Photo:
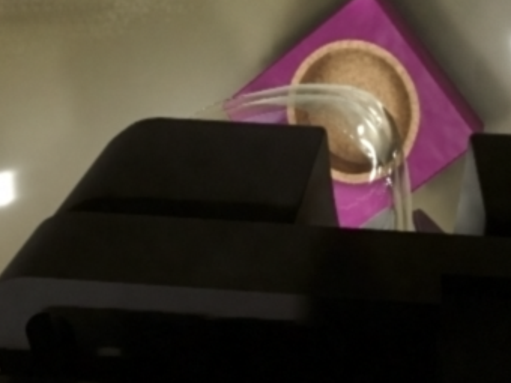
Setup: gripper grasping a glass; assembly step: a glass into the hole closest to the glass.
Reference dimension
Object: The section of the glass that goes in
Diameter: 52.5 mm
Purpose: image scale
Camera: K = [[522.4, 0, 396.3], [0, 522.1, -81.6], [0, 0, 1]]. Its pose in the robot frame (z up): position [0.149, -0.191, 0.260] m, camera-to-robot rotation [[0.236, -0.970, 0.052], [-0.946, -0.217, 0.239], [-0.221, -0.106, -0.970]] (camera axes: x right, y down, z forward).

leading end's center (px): (343, 142)
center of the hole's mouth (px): (351, 110)
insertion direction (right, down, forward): [0.22, 0.11, 0.97]
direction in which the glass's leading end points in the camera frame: [0.16, 0.06, 0.98]
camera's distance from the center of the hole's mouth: 25.4 cm
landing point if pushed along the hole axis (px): (365, 121)
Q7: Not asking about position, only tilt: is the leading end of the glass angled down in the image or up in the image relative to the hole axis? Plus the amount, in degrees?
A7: up, 3 degrees
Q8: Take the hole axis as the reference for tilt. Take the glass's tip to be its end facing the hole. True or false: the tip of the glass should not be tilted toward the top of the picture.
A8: True
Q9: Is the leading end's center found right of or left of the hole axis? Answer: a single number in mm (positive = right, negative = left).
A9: 7
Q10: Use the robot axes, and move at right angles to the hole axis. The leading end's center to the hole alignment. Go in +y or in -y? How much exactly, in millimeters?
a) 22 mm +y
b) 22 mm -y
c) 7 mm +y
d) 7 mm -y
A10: c
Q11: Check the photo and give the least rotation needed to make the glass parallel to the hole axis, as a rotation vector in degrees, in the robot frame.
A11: [-4, 2, 0]
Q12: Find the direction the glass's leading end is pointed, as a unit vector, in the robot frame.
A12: [0.04, 0.07, -1.00]
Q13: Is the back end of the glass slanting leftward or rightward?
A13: It slants rightward.
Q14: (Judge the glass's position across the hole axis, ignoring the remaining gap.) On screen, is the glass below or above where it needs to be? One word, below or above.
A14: below
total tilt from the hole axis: 4 degrees
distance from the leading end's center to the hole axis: 8 mm
